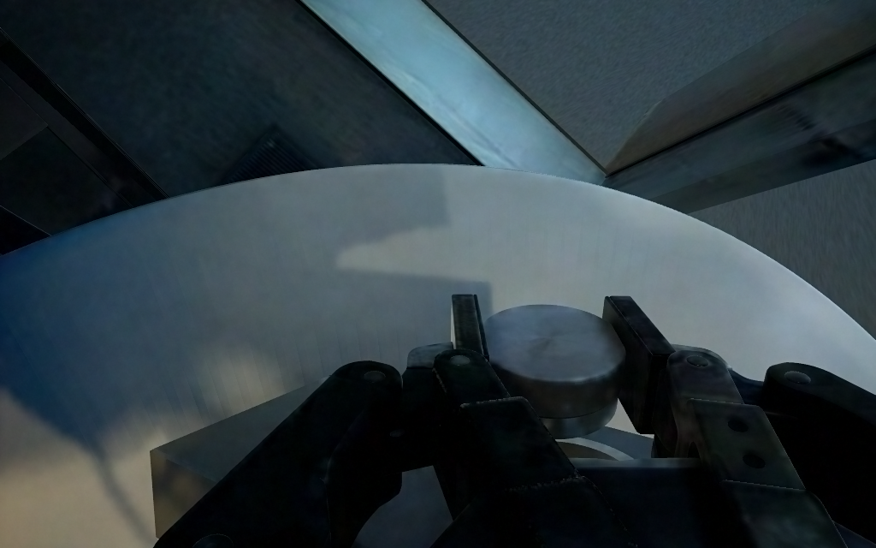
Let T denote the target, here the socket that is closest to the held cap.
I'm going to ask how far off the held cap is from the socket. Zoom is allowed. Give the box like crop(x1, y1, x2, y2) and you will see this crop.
crop(390, 208, 730, 548)
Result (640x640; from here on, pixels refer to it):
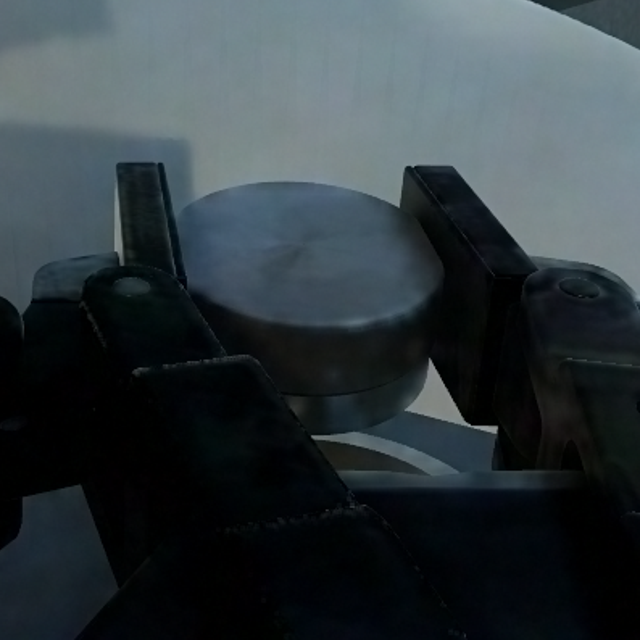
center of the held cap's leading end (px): (293, 349)
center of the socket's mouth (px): (324, 503)
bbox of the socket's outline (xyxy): [185, 438, 471, 585]
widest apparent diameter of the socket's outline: 288 px
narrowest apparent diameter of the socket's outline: 141 px
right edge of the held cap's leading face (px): (427, 363)
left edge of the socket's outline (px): (186, 484)
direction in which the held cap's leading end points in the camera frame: [0.02, 0.91, 0.42]
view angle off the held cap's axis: 54°
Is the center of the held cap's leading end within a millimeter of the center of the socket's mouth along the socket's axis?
no
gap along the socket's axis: 22.0 mm
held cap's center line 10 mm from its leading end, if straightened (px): (297, 283)
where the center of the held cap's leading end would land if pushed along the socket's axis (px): (285, 487)
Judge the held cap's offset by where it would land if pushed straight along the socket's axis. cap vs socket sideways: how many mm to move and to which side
5.8 mm, right
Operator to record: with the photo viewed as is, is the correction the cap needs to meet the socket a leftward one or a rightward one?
Rightward
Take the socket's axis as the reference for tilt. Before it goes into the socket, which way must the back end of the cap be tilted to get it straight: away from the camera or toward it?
The back end must be tilted 14° away from the camera.
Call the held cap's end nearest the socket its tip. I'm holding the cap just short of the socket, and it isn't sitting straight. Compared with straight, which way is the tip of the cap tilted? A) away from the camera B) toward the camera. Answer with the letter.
A
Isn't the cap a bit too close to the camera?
No
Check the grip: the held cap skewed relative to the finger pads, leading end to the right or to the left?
right
